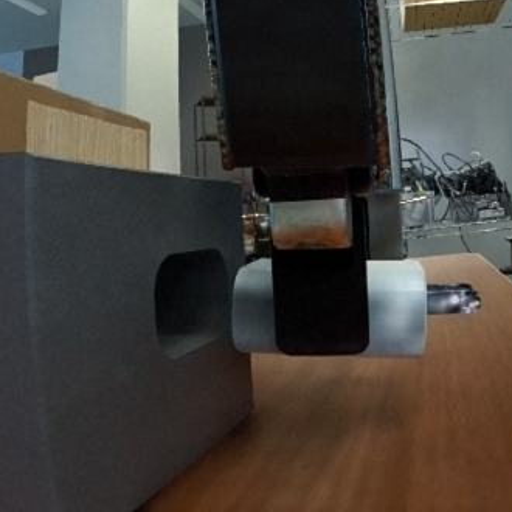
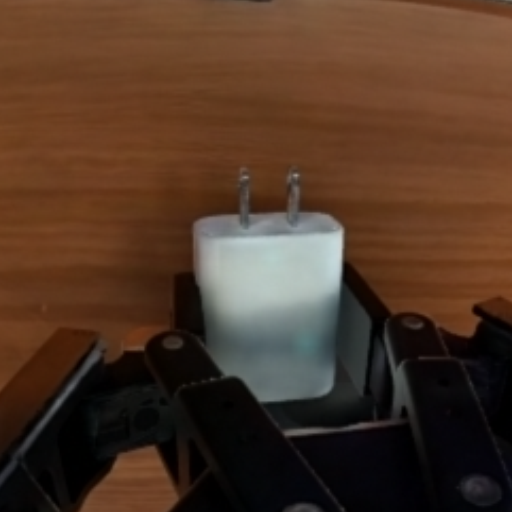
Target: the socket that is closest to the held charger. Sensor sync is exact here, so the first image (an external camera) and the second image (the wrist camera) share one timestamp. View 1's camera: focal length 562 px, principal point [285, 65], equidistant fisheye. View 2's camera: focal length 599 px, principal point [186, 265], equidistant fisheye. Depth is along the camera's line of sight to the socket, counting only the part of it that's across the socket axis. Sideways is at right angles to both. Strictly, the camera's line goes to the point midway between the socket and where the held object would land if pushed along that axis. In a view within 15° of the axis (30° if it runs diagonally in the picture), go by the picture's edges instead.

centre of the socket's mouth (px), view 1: [196, 299]
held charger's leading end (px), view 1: [249, 302]
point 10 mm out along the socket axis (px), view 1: [234, 300]
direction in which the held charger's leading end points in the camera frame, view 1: [-0.99, 0.02, 0.17]
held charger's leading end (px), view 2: [265, 381]
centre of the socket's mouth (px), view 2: [345, 404]
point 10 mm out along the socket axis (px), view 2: [352, 376]
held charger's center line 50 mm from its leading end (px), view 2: [267, 213]
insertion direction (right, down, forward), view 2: [-0.09, 0.92, 0.39]
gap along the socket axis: 4.4 mm
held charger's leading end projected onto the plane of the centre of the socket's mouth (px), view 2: [263, 393]
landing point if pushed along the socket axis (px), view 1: [234, 301]
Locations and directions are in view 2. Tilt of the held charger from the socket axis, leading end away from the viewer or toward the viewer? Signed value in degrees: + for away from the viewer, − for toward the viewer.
-2
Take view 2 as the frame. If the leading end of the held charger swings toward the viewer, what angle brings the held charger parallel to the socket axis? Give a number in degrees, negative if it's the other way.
-2
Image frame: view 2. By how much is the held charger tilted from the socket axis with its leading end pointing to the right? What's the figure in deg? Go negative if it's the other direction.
8
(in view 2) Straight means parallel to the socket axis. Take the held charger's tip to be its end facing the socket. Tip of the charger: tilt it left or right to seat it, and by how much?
Left by 8°
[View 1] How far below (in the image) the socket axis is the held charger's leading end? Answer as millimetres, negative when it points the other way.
0.3
